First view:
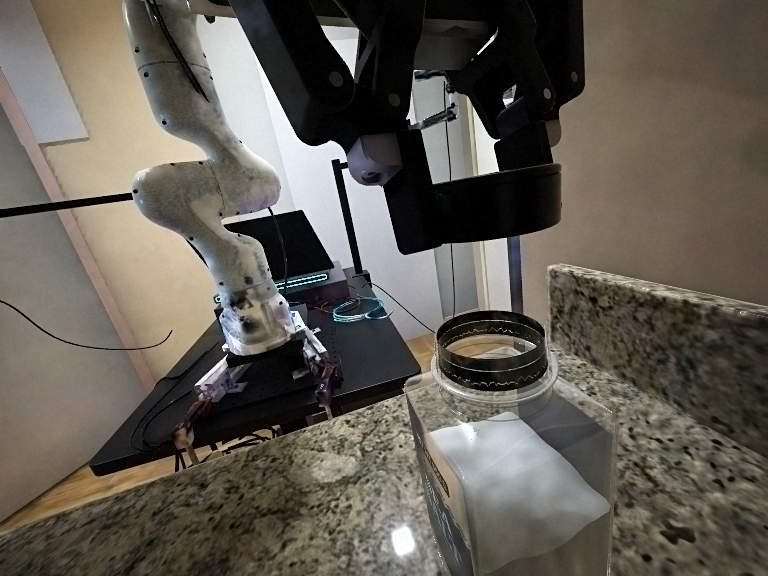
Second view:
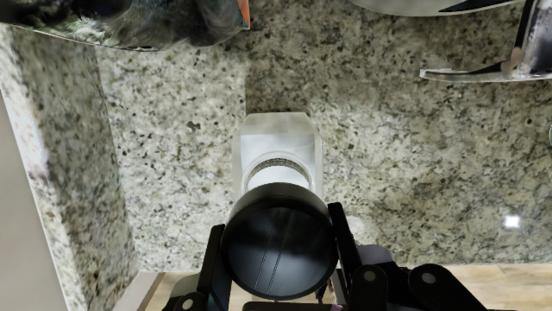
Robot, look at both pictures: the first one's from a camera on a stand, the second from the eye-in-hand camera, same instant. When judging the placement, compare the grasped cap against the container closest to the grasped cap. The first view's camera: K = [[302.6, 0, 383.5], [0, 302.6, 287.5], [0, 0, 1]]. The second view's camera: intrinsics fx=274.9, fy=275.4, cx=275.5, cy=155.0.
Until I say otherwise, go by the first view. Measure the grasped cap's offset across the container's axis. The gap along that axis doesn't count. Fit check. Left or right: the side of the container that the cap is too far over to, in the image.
Right

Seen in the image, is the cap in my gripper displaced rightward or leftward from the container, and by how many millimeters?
Rightward, 1.1 mm

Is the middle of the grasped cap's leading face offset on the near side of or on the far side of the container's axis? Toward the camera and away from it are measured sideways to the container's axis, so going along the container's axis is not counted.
Near side

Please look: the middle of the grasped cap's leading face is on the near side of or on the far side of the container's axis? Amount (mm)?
Near side, 3.3 mm
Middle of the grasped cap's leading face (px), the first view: (481, 228)
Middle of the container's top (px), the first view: (487, 331)
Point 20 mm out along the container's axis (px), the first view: (483, 289)
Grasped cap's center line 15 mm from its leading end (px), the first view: (478, 188)
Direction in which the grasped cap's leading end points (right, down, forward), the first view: [0.17, 0.94, 0.29]
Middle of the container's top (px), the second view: (278, 197)
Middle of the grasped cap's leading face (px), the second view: (280, 230)
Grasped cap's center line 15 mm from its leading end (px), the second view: (279, 248)
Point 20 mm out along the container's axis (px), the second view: (278, 211)
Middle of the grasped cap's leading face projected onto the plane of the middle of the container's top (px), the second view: (279, 192)
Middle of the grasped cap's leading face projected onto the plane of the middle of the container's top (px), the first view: (490, 334)

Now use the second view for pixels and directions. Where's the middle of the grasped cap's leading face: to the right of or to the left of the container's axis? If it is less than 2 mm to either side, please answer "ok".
ok

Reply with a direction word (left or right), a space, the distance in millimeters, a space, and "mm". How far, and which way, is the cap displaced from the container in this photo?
right 0.7 mm

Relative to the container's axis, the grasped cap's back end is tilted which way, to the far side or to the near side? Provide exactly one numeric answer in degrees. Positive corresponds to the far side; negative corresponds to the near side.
0

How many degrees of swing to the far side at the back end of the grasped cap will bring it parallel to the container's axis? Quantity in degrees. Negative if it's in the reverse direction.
0
